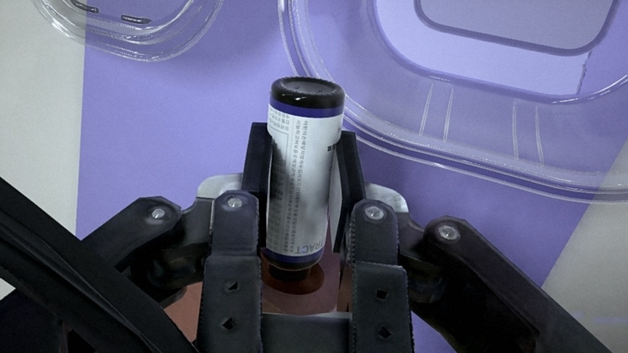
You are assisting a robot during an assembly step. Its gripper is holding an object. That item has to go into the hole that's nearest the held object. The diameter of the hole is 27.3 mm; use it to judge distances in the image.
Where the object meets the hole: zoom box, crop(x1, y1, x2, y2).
crop(180, 23, 510, 353)
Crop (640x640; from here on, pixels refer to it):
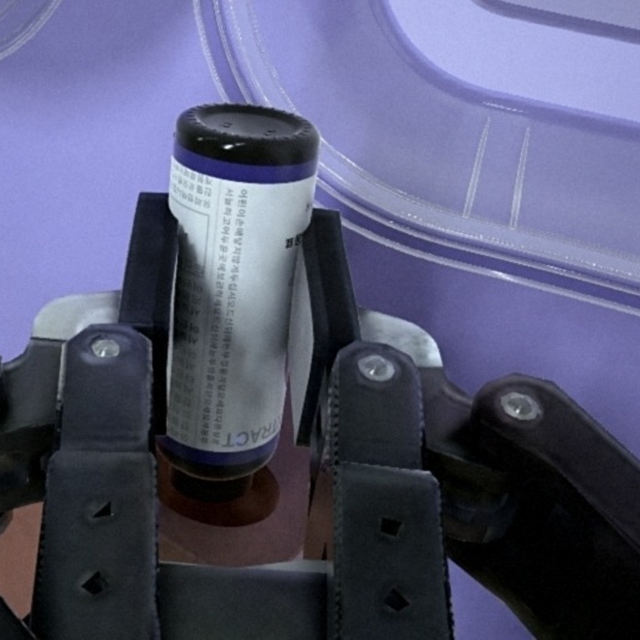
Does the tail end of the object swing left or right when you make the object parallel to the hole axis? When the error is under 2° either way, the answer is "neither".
Right
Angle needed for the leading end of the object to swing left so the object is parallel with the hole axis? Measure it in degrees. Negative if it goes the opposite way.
8
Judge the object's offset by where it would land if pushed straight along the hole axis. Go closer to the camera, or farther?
Farther.
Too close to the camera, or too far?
Too close.
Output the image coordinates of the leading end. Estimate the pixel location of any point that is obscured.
(210, 476)
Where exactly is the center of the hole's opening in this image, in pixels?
(212, 479)
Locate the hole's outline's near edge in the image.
(199, 522)
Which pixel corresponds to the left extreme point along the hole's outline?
(145, 459)
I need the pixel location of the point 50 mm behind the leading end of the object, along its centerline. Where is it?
(237, 235)
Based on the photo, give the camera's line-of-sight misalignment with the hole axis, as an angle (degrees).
54°
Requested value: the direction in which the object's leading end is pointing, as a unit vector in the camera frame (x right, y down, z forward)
[-0.11, 0.89, 0.43]
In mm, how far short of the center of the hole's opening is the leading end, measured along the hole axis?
2.4 mm
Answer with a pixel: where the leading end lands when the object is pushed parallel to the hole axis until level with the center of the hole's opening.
(207, 486)
